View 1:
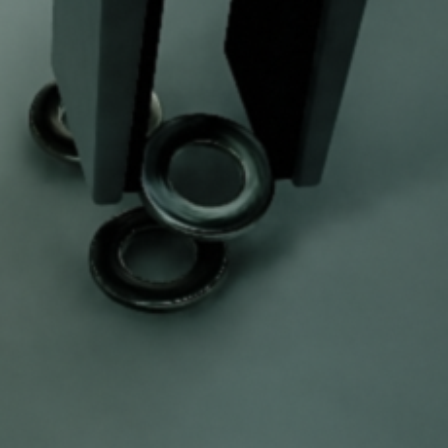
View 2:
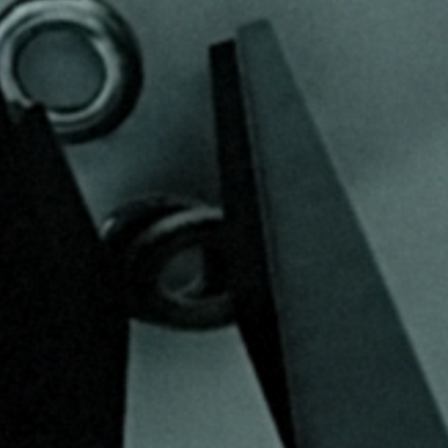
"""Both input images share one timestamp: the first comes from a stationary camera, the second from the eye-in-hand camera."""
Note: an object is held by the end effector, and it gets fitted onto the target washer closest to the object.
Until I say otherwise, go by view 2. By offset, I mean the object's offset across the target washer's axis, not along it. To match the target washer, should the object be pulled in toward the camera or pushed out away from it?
Pushed out
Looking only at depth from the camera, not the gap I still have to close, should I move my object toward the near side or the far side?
Toward the far side.
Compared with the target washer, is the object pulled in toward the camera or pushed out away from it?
Pulled in
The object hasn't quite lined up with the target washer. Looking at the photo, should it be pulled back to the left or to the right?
It should be pulled back to the left.
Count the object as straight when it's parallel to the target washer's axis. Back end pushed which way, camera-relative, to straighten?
Toward the camera.
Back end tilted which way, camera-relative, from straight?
Away from the camera.
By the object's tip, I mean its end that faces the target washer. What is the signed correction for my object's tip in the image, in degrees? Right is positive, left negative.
11°
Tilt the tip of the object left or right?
Right
